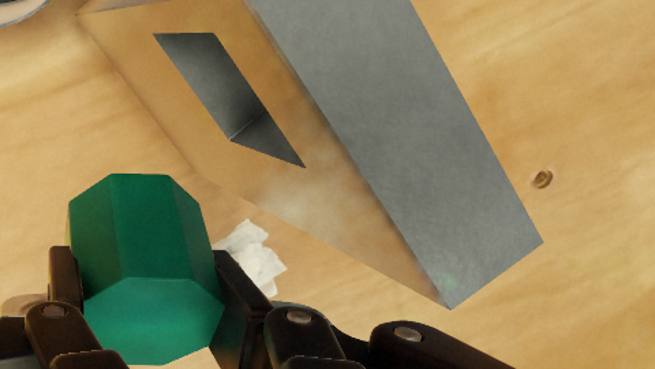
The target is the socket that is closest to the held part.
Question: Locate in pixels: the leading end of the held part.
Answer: (197, 237)
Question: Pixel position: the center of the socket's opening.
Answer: (222, 95)
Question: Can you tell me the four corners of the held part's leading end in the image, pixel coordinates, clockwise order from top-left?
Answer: (164, 170), (202, 205), (233, 312), (189, 277)
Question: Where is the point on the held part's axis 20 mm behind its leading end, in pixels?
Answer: (134, 272)
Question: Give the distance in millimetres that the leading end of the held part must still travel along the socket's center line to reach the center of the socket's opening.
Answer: 29.4 mm
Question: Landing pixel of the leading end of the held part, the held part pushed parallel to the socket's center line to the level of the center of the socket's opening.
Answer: (290, 161)
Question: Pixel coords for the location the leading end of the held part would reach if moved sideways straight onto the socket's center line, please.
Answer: (135, 169)
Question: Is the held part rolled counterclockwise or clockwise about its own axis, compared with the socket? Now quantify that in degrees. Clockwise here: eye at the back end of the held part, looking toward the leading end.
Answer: 15.5° clockwise
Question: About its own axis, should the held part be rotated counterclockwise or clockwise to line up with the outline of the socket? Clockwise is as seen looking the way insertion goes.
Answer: counterclockwise
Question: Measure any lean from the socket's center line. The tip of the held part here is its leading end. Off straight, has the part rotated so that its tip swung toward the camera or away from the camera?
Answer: Toward the camera
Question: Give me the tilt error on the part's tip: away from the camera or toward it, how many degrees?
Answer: Toward the camera, 23.9°
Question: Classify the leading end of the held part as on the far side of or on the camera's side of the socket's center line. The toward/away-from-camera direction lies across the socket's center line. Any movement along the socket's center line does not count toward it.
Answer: camera's side
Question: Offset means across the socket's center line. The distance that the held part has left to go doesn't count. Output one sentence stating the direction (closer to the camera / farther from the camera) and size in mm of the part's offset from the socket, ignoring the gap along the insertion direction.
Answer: The part is 4.2 mm closer to the camera.
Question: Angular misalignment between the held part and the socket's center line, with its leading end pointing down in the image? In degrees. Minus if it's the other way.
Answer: +7.9
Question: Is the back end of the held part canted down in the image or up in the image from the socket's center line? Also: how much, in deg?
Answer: 7.9° up
